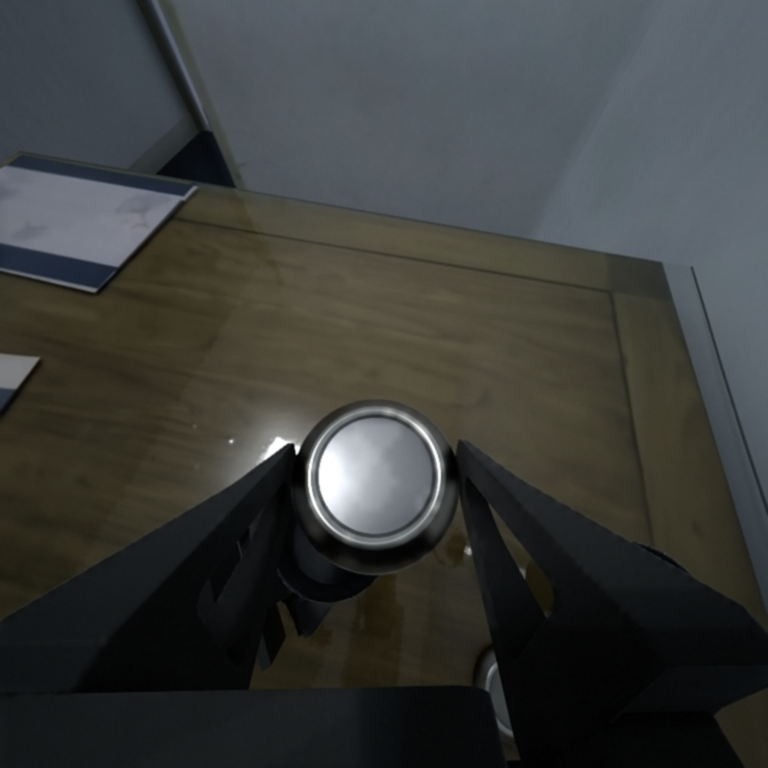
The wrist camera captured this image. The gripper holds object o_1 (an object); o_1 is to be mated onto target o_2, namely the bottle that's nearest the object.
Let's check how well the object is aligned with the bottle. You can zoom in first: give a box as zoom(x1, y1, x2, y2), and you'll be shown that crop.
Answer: zoom(230, 390, 560, 720)
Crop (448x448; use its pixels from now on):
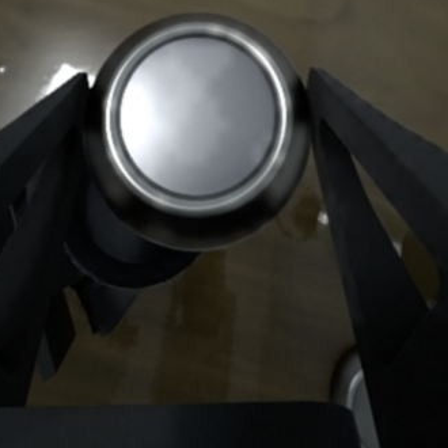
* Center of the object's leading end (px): (198, 118)
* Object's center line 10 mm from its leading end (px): (198, 110)
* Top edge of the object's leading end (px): (199, 19)
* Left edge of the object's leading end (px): (87, 117)
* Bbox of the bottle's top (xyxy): [51, 95, 225, 289]
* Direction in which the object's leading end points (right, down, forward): [-0.02, 0.51, 0.86]
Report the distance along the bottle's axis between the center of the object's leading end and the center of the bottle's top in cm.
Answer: Can't tell exactly when looking along the axis: probably 2.60 to 4.20 cm. A look from the side would help.
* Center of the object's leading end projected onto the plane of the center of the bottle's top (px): (199, 129)
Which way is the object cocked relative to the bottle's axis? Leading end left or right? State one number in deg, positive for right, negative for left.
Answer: 0
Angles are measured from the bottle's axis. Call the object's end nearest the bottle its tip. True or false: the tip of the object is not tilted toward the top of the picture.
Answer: True
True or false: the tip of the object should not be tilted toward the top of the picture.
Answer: False
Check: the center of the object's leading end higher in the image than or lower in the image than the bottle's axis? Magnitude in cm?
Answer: 1.72 cm higher
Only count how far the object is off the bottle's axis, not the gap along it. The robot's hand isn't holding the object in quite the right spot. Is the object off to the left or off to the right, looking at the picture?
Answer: It's off to the right.
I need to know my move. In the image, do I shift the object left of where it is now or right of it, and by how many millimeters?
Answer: Left of it, 20.3 mm
